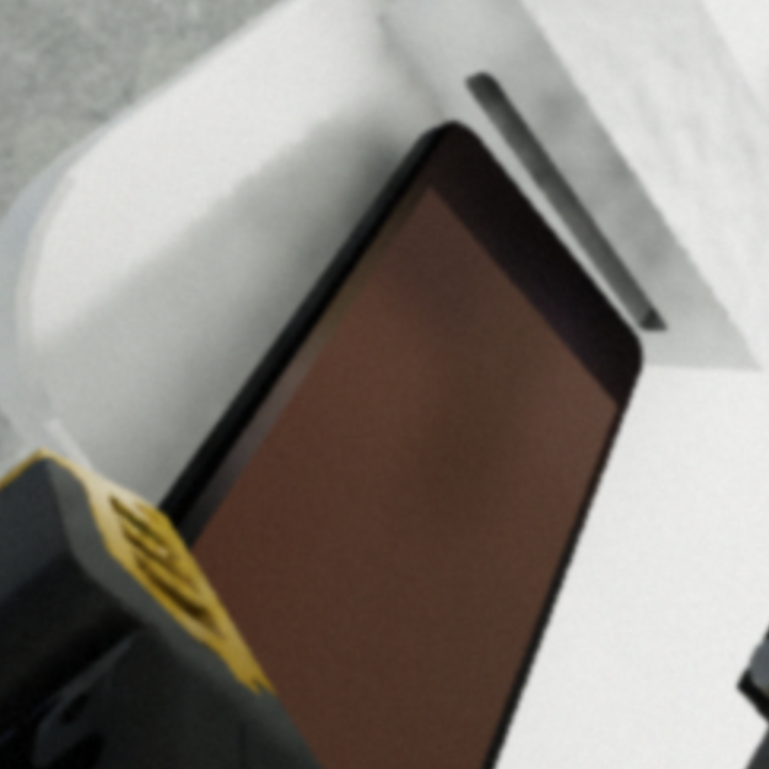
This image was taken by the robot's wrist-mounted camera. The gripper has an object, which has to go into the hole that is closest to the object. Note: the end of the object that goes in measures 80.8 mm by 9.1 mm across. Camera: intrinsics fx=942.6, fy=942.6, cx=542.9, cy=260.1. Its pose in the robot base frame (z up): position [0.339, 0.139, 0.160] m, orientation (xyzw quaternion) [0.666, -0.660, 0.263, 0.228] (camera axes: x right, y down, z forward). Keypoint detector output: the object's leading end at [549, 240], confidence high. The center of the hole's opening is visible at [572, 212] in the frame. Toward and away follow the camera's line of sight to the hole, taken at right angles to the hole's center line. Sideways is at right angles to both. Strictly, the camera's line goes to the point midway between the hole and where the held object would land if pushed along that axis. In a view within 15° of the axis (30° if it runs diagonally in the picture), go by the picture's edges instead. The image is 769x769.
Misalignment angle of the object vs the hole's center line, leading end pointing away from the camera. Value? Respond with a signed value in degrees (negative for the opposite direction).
10

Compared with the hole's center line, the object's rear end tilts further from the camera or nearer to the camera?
nearer

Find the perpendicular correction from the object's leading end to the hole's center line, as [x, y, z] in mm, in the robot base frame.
[-0.1, -0.1, -0.2]

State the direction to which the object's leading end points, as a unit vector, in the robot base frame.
[0.72, -0.66, -0.23]

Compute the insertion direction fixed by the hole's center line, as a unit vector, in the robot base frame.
[0.70, -0.71, 0.00]

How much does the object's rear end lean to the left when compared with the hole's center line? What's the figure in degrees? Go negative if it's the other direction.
-9

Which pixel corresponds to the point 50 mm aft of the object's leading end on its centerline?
[465, 408]

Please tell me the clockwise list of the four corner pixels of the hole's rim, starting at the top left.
[460, 79], [488, 69], [671, 331], [641, 331]

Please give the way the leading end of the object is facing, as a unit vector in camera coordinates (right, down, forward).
[0.35, -0.69, 0.64]

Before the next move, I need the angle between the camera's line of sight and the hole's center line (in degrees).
57°

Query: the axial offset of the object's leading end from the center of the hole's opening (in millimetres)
10.3 mm

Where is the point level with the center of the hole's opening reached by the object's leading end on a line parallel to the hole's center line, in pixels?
[572, 212]

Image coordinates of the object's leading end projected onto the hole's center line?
[549, 241]
